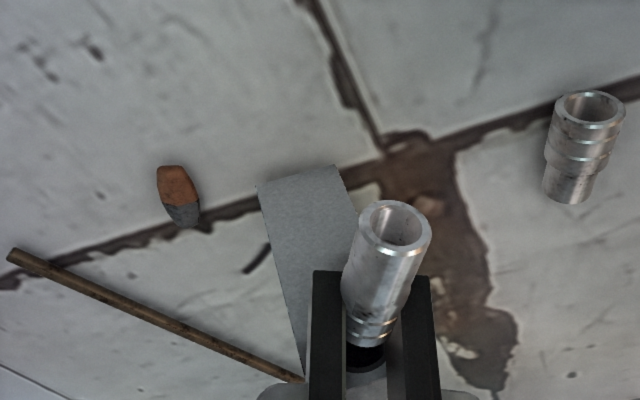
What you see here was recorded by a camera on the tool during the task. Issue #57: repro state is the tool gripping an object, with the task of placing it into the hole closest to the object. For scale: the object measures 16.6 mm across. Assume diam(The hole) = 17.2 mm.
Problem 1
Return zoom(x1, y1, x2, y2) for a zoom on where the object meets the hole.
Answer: zoom(250, 120, 530, 400)
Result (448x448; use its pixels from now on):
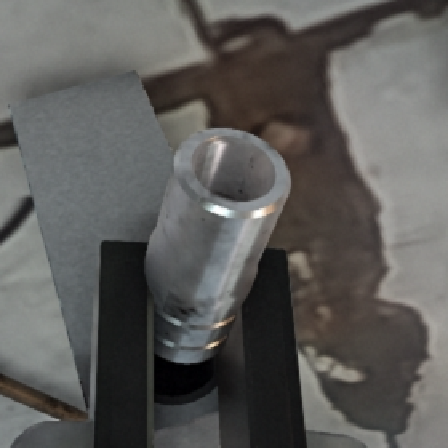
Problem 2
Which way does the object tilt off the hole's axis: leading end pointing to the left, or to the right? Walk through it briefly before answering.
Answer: Leading end at (180, 319)
30 mm back along its center line: (218, 209)
If it were straight, that would be at (169, 209)
The difference has a component of 49.5 px to the right
At about 7.21 px/mm, that's 49.5 / 7.21 = 6.9 mm
Its rear end leans asin(6.9 / 30) = 13° that way, so its leading end points to the left
=> left
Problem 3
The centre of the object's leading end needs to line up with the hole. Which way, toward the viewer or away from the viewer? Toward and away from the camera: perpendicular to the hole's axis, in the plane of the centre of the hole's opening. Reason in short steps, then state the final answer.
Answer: Leading end at (180, 319), hole at (172, 350)
Gap along the axis ≈ 13.4 mm
Pushed straight in, it lands at (184, 357)
Its miss has a component of 8.2 px toward the viewer
Scale that way ≈ 5.15 px/mm
Offset = 8.2 / 5.15 = 1.6 mm
=> away
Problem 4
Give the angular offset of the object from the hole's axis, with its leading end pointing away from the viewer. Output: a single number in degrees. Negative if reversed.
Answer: 1
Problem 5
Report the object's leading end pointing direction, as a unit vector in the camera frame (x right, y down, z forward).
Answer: [-0.11, 0.68, 0.72]
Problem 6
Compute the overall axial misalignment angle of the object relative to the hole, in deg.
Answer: 13
